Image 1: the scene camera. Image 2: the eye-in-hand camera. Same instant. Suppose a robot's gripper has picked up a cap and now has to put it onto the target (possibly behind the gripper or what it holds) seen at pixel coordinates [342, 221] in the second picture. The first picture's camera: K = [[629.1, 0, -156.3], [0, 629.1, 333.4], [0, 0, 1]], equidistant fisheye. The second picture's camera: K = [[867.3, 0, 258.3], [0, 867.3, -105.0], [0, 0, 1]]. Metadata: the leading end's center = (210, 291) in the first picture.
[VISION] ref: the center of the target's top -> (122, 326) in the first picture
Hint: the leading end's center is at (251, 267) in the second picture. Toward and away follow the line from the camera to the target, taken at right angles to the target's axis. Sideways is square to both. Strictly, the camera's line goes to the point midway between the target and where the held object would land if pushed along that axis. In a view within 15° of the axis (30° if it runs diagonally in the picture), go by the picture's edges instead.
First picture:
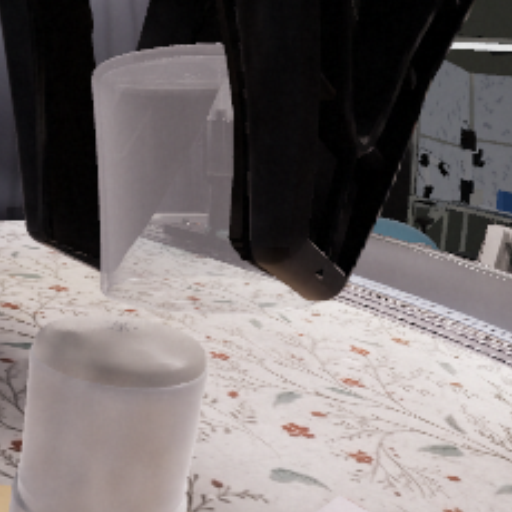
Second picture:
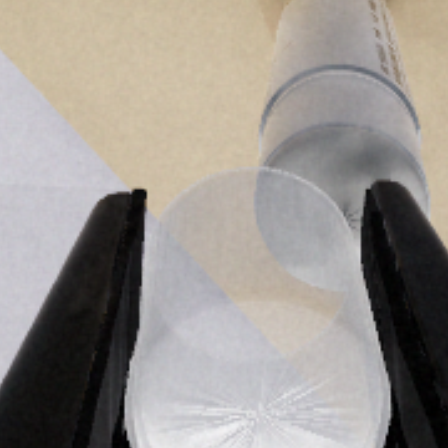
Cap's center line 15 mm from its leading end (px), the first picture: (207, 157)
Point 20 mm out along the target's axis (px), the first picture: (132, 165)
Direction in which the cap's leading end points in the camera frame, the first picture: [0.09, 0.97, 0.21]
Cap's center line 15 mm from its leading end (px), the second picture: (255, 346)
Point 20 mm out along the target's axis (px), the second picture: (345, 319)
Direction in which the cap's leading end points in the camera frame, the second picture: [-0.04, -0.13, 0.99]
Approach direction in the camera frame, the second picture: [0.08, -0.15, 0.99]
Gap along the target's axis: 6.8 mm
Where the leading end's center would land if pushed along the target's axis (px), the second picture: (255, 237)
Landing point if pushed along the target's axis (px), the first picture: (203, 348)

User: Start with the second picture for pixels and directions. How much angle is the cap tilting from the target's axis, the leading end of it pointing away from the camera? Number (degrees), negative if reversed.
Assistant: 1

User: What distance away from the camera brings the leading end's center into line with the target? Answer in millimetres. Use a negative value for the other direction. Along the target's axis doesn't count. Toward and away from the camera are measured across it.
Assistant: -3.2

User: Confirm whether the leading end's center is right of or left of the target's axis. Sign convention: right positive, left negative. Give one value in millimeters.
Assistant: -11.0

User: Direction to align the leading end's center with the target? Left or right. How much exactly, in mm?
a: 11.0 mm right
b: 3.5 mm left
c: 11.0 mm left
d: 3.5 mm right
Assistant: a

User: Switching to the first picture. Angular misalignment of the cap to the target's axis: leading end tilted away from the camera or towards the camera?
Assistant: Towards

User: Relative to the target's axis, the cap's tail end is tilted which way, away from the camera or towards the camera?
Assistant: Away
